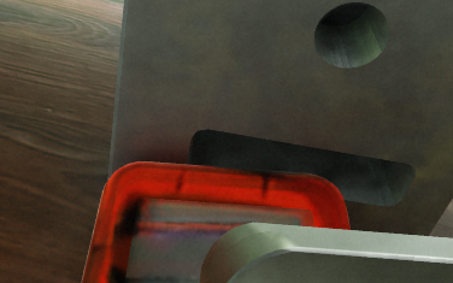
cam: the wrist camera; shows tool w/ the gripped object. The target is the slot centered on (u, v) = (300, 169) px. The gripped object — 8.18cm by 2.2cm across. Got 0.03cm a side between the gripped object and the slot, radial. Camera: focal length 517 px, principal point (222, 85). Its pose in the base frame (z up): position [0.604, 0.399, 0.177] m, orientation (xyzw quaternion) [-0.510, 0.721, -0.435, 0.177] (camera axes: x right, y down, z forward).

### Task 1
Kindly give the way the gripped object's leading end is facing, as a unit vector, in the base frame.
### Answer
[0.90, -0.42, 0.15]

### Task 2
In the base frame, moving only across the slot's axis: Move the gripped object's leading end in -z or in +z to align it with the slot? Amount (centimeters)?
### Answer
0.65 cm +z

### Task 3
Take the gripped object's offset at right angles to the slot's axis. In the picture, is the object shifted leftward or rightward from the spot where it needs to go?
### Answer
It's shifted leftward.

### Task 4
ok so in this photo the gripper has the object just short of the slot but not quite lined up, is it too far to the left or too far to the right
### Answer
too far to the left

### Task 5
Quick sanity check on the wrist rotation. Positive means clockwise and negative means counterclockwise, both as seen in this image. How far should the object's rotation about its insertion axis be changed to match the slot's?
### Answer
6°

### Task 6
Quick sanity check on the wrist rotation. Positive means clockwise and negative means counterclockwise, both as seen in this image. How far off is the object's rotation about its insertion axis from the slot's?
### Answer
-6°

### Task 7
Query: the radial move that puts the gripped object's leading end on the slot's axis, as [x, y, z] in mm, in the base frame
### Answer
[-12.2, -23.6, 6.5]

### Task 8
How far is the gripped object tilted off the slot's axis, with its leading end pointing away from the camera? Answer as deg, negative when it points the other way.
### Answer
-9

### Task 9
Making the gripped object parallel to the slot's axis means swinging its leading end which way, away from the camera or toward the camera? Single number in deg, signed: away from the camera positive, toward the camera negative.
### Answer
9

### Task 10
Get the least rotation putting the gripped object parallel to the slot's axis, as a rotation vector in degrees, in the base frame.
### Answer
[4, 7, -2]

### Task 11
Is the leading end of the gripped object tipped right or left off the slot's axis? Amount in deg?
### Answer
0°

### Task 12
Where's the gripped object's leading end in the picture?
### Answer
(224, 180)

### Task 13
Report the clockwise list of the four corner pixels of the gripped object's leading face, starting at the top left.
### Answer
(129, 156), (323, 171), (312, 202), (131, 189)

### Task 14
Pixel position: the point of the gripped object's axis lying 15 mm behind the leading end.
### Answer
(224, 216)

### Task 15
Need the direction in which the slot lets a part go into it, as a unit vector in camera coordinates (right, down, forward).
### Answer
[0.04, -0.56, 0.83]

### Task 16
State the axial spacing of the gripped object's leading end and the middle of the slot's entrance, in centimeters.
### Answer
0.50

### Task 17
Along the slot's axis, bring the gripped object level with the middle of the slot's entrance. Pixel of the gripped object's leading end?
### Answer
(225, 170)

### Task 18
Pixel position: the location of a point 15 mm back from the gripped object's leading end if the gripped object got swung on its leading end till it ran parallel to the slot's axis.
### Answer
(223, 212)

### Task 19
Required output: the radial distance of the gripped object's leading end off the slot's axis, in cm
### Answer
2.74
